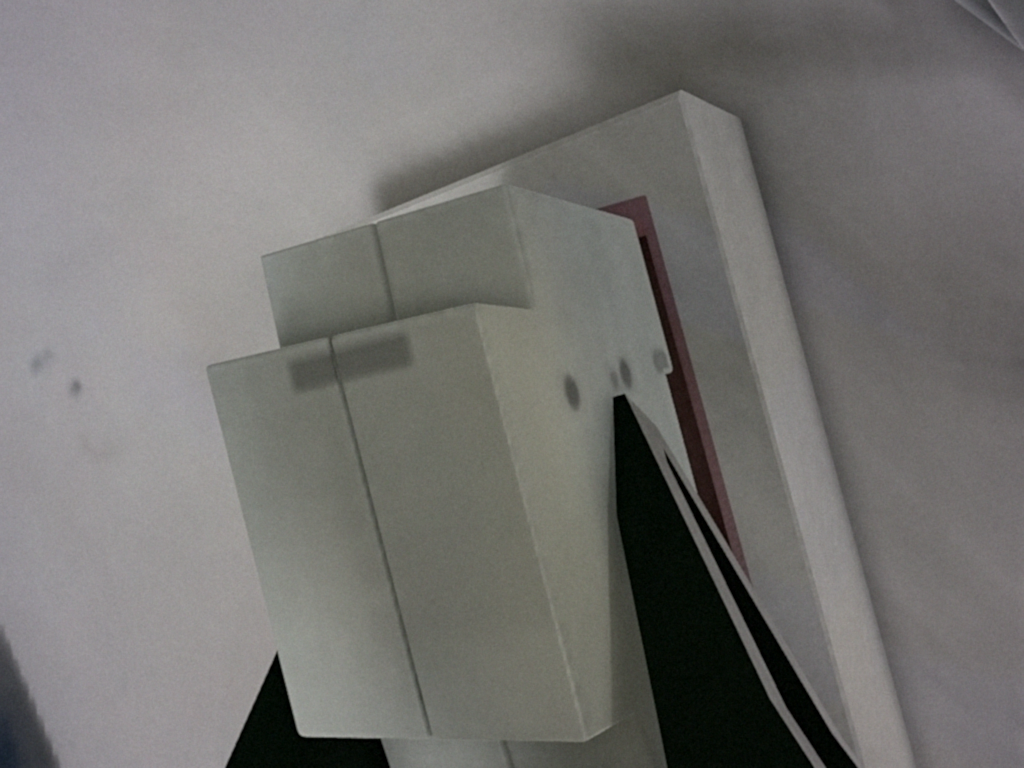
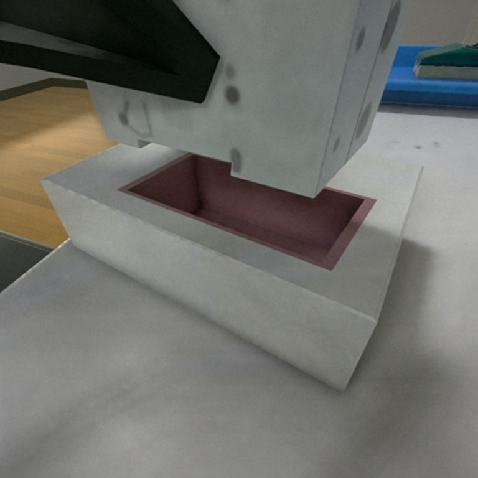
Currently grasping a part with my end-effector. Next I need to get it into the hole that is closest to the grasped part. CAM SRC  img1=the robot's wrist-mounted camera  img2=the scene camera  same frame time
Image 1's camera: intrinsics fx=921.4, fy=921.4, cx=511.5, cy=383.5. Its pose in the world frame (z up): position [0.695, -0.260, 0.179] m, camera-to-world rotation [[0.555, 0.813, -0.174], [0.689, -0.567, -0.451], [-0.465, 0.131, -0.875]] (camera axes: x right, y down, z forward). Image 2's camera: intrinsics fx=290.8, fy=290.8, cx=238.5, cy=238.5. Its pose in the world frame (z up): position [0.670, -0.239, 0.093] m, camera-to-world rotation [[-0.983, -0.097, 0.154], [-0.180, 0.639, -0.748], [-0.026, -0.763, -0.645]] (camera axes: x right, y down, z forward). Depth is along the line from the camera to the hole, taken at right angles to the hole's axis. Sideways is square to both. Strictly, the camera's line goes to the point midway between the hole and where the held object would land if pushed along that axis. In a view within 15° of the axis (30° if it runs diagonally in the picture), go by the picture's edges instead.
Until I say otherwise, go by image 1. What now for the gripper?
Move the part 9.0 mm farther from the camera. Then guide it straight in.

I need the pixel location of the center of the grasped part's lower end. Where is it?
(587, 472)

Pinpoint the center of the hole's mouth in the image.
(597, 464)

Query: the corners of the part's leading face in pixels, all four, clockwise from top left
(430, 270), (628, 202), (760, 696), (550, 710)

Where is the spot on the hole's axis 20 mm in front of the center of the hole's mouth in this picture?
(546, 491)

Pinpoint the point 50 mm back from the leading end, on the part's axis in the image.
(395, 588)

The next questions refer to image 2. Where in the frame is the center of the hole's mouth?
(240, 194)

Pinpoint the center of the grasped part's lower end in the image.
(229, 142)

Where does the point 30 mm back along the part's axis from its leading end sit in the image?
(219, 11)

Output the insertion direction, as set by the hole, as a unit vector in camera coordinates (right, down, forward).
[0.03, 0.76, 0.65]

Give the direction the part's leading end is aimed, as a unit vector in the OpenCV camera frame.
[0.05, 0.75, 0.66]

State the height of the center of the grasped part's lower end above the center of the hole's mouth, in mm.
22.9 mm

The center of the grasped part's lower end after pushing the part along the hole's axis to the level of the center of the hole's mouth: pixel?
(232, 207)

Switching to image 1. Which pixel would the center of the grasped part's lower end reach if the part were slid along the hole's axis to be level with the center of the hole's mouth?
(641, 442)
